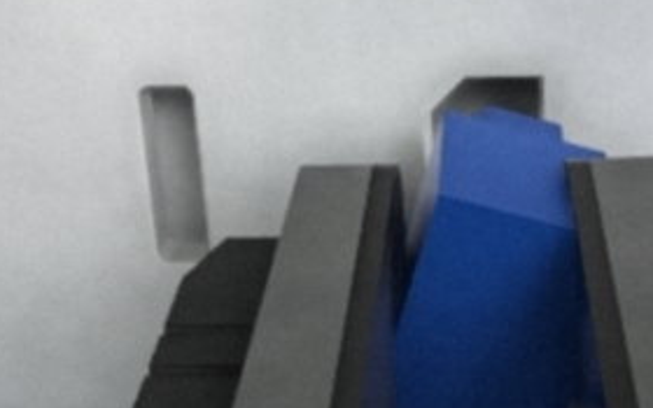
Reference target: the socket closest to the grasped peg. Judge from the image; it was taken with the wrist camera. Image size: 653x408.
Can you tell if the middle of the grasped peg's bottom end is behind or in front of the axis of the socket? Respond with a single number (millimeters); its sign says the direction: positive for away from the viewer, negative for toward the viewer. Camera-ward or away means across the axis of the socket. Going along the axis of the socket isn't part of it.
-0.2

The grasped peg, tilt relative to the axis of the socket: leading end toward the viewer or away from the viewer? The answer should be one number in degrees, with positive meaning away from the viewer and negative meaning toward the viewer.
1

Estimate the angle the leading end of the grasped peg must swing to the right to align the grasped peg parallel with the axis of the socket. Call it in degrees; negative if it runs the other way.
1
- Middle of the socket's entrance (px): x=484, y=180
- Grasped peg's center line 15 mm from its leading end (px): x=485, y=286
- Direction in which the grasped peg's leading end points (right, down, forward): [0.03, -0.36, 0.93]
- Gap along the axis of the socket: 4.8 mm
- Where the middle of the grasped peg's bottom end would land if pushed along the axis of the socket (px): x=485, y=179
